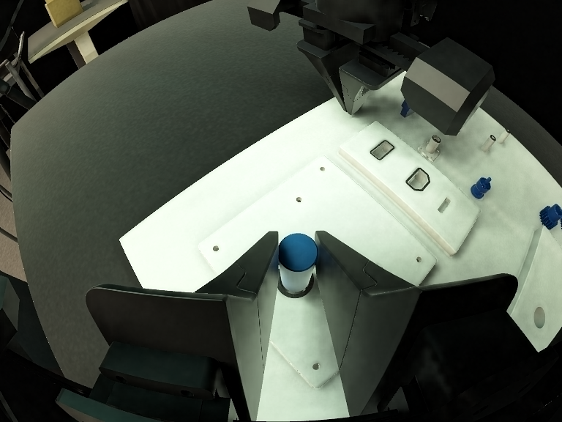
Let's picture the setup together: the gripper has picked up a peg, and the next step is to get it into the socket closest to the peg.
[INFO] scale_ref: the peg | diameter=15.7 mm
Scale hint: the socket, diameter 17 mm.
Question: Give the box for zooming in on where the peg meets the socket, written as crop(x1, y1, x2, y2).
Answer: crop(250, 230, 350, 330)
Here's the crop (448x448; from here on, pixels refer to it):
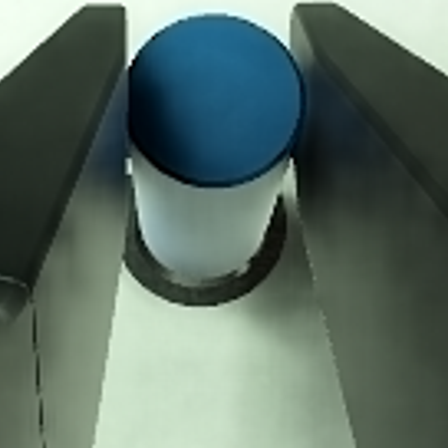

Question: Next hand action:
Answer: It's lined up and straight, so guide it straight in.
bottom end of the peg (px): (203, 217)
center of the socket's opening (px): (200, 222)
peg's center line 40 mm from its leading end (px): (211, 127)
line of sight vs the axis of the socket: 12.9°
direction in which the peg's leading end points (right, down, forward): [0.03, 0.45, 0.89]
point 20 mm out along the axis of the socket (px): (205, 182)
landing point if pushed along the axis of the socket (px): (202, 223)
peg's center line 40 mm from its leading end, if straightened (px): (216, 119)
